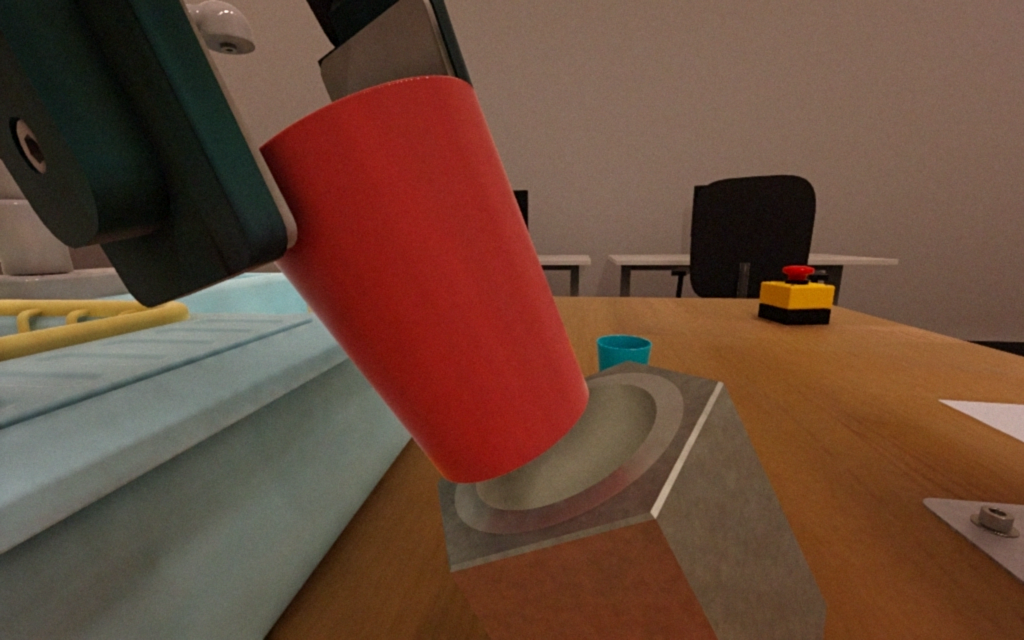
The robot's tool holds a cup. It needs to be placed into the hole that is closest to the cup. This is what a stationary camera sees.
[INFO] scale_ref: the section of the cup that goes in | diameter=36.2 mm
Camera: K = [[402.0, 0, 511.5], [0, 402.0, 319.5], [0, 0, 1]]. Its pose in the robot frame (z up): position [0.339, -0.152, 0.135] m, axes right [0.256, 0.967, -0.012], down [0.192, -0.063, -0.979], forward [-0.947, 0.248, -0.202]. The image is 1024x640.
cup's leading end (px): (513, 423)
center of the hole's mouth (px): (561, 437)
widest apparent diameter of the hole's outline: 199 px
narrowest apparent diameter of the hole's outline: 92 px
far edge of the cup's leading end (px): (502, 397)
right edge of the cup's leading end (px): (584, 383)
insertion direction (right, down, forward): [0.47, 0.87, 0.14]
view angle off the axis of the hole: 64.7°
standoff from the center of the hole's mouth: 7.6 mm
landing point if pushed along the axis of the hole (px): (531, 457)
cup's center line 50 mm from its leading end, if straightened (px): (376, 178)
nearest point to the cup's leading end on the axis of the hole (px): (543, 403)
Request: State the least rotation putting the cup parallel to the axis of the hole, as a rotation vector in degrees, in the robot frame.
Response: [0, -2, -1]
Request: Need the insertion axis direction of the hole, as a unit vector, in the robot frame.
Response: [0.16, 0.43, -0.89]
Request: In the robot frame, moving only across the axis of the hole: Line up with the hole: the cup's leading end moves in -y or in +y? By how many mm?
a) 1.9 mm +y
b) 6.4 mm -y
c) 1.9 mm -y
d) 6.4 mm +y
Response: d
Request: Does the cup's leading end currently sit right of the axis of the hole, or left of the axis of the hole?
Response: left
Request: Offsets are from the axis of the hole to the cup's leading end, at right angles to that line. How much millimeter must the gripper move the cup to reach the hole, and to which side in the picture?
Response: 6.9 mm to the right
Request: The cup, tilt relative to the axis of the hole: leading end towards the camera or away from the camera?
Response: away
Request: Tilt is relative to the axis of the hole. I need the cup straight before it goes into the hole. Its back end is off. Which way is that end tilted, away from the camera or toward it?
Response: Toward the camera.
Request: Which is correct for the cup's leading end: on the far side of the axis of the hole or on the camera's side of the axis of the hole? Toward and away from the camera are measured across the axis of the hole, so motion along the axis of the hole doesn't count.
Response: camera's side
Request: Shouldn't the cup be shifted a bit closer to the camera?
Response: No
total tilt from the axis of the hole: 2.8°
